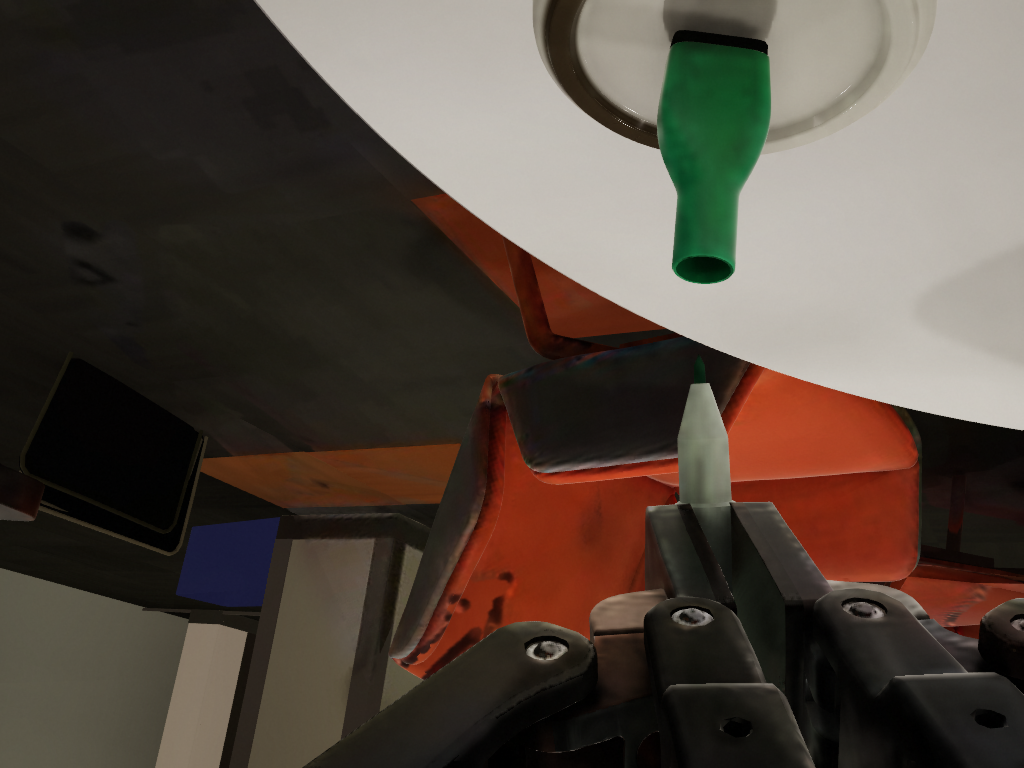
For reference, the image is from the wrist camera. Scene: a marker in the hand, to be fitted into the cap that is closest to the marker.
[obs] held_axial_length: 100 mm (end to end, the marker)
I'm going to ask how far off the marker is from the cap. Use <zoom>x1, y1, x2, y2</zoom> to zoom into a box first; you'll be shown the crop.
<zoom>520, 140, 910, 530</zoom>
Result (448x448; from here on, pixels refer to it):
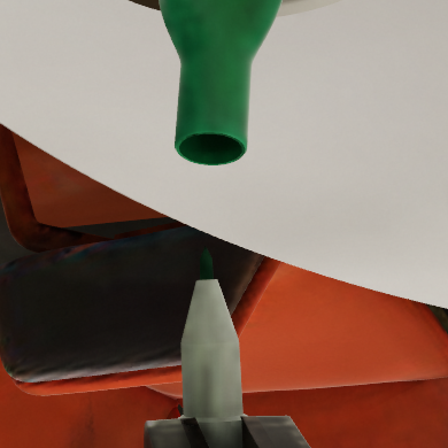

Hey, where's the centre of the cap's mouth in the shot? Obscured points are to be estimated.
[210, 149]

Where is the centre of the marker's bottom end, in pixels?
[205, 245]

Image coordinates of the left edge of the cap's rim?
[178, 147]

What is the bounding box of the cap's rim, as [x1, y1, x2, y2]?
[179, 133, 242, 164]

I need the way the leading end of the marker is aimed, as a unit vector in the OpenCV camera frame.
[-0.05, -1.00, 0.00]

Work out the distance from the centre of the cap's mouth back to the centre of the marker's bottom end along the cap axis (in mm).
16.0

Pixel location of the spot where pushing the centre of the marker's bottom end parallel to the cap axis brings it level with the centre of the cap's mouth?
[211, 147]

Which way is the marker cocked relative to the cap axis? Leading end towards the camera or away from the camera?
towards

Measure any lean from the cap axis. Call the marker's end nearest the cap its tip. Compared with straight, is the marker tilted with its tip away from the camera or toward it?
It's tilted with its tip toward the camera.
